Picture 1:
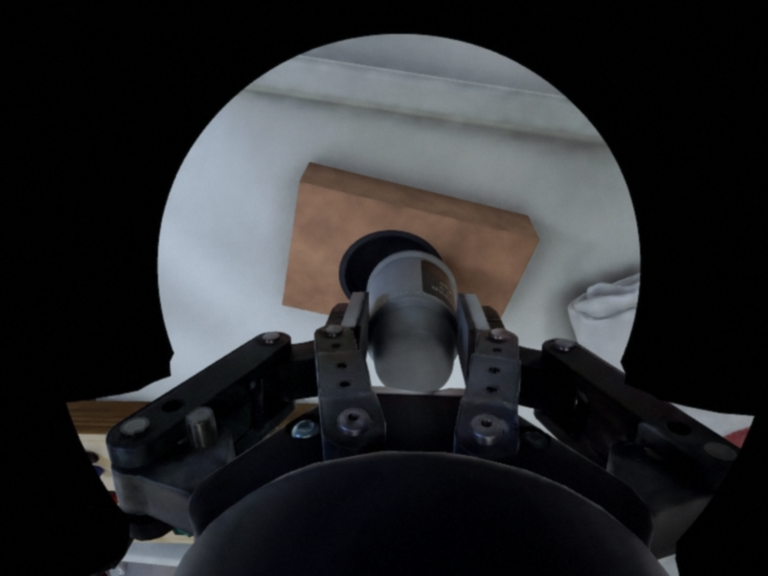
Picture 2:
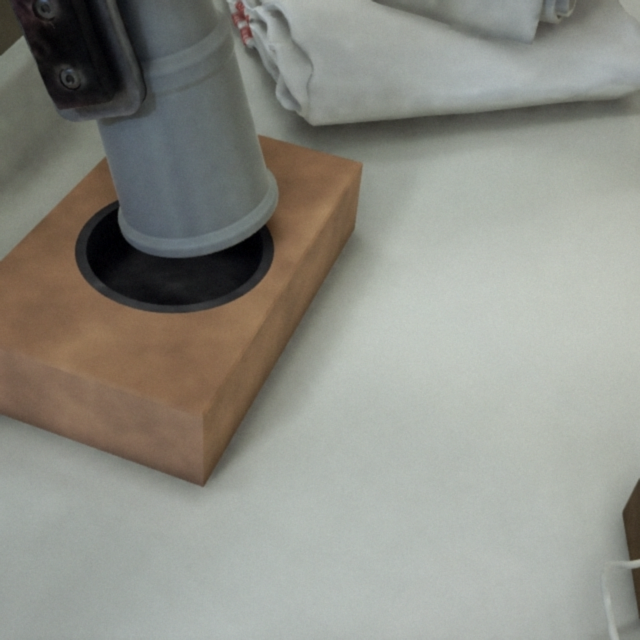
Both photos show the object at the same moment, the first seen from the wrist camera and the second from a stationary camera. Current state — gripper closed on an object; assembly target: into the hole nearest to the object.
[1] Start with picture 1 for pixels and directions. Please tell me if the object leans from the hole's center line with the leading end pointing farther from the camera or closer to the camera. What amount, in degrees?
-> farther, 13 deg
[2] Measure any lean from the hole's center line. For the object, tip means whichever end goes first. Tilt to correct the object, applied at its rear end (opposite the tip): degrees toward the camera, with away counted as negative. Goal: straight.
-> -13°
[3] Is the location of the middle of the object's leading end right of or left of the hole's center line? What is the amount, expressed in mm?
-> right, 10 mm
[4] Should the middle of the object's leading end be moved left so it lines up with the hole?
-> yes
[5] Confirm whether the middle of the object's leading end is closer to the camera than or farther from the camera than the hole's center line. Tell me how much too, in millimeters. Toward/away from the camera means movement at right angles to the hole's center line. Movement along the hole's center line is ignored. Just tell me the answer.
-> farther, 5 mm
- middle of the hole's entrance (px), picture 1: (391, 277)
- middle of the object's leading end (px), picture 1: (411, 292)
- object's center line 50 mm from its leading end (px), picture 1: (412, 338)
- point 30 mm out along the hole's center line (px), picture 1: (389, 313)
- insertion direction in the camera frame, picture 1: [0.04, -0.57, 0.82]
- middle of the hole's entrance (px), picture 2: (175, 246)
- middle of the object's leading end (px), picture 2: (199, 209)
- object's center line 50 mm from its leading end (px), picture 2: (153, 43)
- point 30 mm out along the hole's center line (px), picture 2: (173, 154)
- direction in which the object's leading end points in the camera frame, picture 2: [0.15, 0.74, 0.66]
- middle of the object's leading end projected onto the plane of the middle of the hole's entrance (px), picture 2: (200, 226)
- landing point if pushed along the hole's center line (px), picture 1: (411, 285)
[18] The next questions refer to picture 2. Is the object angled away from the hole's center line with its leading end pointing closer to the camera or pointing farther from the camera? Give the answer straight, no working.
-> closer
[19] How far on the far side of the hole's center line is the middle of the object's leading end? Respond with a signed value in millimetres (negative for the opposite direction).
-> 9
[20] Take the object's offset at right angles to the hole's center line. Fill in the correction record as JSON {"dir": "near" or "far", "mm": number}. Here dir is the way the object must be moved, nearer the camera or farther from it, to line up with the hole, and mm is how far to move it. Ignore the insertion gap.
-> {"dir": "near", "mm": 9}
